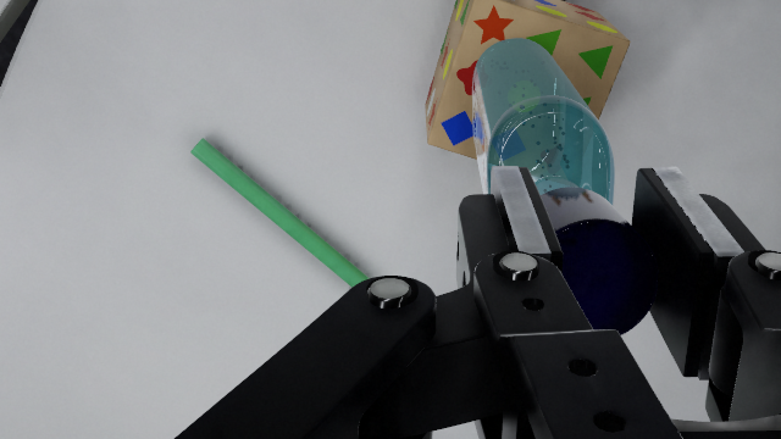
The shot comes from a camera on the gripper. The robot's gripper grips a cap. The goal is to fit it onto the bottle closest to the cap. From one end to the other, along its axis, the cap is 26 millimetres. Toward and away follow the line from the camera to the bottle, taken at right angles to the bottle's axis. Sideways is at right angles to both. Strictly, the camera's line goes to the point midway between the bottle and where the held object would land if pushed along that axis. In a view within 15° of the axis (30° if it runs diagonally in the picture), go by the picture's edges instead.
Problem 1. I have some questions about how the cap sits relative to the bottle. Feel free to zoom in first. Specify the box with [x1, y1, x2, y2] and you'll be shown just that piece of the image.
[400, 0, 760, 360]
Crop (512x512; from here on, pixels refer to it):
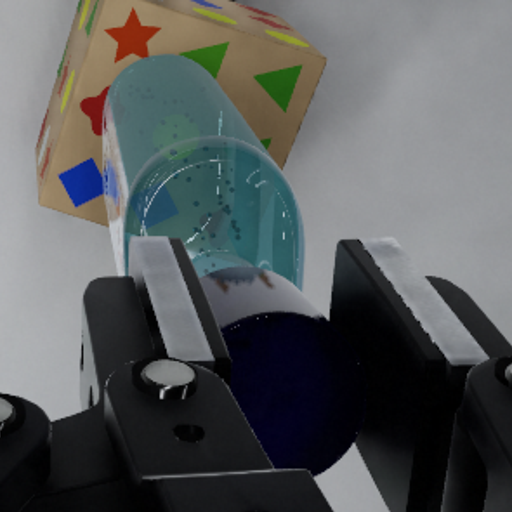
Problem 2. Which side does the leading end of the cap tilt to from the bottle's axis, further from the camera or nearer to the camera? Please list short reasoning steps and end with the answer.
If it were straight, the cap would be seen about 26° from end-on
It's seen about 19° from end-on
Its rear end leans 26 - 19 = 7° nearer to the camera, so its leading end points further from the camera
Final answer: Further
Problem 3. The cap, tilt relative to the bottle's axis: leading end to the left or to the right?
Left
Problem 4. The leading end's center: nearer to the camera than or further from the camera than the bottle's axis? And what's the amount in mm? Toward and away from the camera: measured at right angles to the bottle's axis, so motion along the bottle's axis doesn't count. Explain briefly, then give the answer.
Leading end at x=238, y=341, bottle at x=222, y=297
Gap along the axis ≈ 32.3 mm
Pushed straight on, it lands at x=209, y=262
Its miss has a component of 36.5 px nearer to the camera
Scale that way ≈ 5.5 px/mm
Offset = 36.5 / 5.5 = 6.6 mm
Final answer: Nearer, 6.6 mm
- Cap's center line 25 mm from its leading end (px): x=272, y=399
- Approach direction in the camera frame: [0.04, -0.39, 0.92]
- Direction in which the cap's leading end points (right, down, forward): [0.03, -0.26, 0.96]
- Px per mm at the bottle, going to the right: 6.0
